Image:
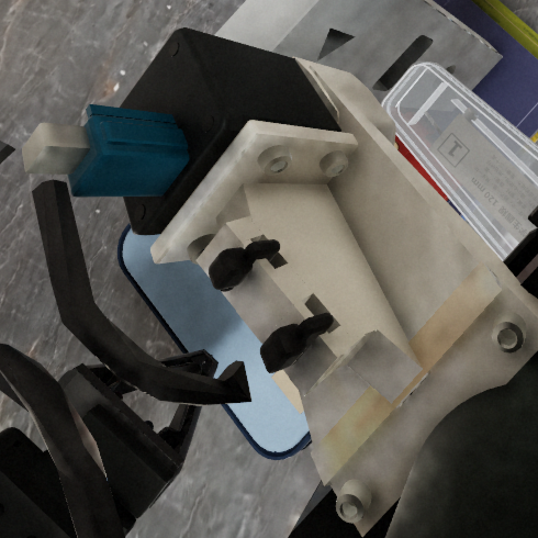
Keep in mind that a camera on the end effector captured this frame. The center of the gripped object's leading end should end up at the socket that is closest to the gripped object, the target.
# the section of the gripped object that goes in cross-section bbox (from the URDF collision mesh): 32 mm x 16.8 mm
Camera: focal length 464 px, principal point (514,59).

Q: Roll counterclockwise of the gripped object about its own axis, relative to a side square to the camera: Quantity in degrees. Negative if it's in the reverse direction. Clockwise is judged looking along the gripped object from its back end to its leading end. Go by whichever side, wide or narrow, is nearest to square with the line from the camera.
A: 19

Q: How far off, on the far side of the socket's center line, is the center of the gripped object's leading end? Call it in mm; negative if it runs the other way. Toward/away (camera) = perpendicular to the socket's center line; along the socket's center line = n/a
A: -11

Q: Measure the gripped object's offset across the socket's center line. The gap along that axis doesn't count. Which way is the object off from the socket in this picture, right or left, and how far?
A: Left, 6 mm

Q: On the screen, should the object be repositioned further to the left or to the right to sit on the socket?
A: It should be repositioned further to the right.

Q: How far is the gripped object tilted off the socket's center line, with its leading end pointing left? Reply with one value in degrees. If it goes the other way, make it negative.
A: 1

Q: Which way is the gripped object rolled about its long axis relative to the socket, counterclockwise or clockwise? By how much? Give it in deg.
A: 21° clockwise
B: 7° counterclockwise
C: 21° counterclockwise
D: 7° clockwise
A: B

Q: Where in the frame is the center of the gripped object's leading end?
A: (403,82)

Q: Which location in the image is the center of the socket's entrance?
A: (403,63)

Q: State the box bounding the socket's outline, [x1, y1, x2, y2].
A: [369, 33, 435, 91]

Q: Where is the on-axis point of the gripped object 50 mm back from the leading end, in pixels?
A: (485,164)

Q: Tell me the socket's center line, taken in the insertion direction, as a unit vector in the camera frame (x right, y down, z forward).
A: [-0.71, -0.67, 0.22]

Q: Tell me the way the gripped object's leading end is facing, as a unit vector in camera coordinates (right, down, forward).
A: [-0.72, -0.66, 0.22]

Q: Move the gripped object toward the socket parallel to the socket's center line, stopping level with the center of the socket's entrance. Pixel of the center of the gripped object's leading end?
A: (387,65)

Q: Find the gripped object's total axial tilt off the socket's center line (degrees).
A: 1°
